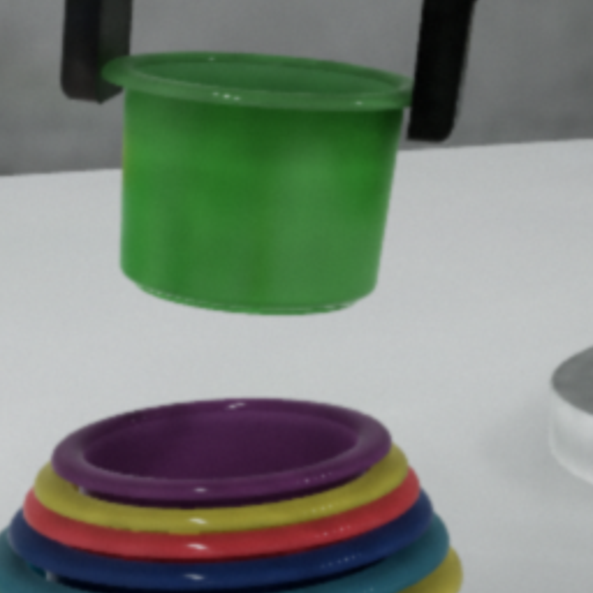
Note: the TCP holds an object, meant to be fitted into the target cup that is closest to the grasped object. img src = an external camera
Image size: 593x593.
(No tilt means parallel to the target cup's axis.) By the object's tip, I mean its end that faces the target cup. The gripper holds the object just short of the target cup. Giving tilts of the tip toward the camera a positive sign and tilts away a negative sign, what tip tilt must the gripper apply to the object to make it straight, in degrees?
+1.5°

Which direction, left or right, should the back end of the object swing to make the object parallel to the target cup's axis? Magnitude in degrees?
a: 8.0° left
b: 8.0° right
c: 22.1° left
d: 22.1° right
a

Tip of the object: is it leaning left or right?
Left.

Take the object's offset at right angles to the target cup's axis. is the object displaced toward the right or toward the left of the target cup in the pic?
toward the right

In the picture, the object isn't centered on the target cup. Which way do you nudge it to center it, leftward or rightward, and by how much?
Leftward, 6.0 mm

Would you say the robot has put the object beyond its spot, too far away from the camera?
Yes

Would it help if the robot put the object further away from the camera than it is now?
No
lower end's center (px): (246, 287)
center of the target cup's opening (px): (219, 437)
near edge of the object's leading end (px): (248, 316)
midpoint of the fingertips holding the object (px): (259, 133)
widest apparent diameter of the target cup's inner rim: 284 px
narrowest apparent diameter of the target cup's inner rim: 73 px
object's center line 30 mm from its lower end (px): (262, 113)
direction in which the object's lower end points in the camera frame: [-0.06, 0.93, 0.36]
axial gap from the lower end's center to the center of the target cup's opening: 24.5 mm
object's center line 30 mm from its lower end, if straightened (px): (237, 112)
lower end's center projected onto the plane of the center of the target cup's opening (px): (253, 424)
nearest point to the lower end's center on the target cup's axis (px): (211, 298)
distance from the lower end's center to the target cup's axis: 9.7 mm
